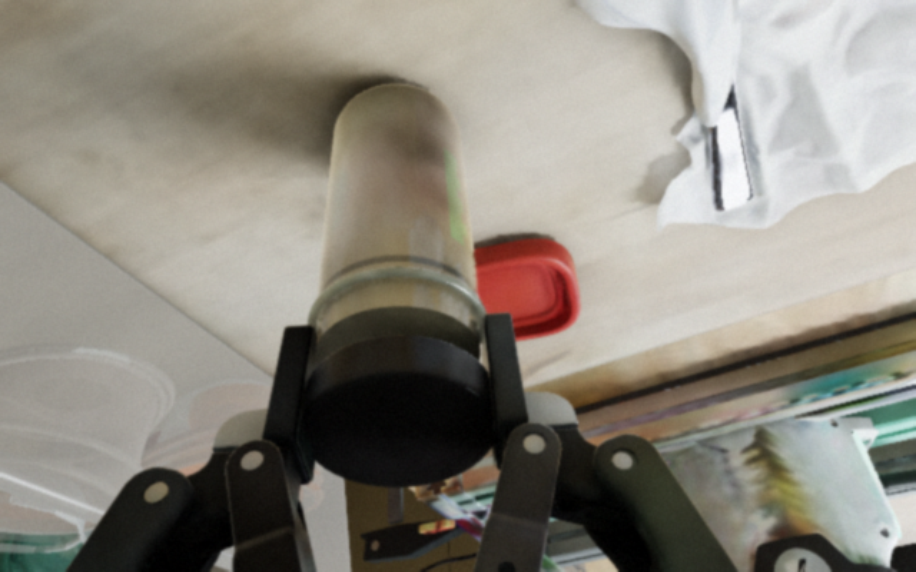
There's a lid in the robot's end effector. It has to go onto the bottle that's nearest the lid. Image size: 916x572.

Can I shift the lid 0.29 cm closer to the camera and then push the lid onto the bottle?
Not yet. Swing the lid's back end 8° farther from the camera, pivoting on its leading end. Then make that move, and slide it straight on.
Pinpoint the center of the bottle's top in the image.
(399, 357)
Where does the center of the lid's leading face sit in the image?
(400, 399)
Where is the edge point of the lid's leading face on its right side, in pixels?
(494, 398)
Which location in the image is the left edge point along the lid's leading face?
(305, 401)
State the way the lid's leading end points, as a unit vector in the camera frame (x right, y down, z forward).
[-0.06, -0.66, 0.75]
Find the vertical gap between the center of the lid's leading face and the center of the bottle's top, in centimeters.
1.15 cm
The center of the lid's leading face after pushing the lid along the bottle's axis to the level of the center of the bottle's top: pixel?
(400, 363)
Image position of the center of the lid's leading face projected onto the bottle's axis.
(399, 394)
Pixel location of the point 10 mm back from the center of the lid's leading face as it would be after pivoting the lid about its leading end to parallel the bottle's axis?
(401, 434)
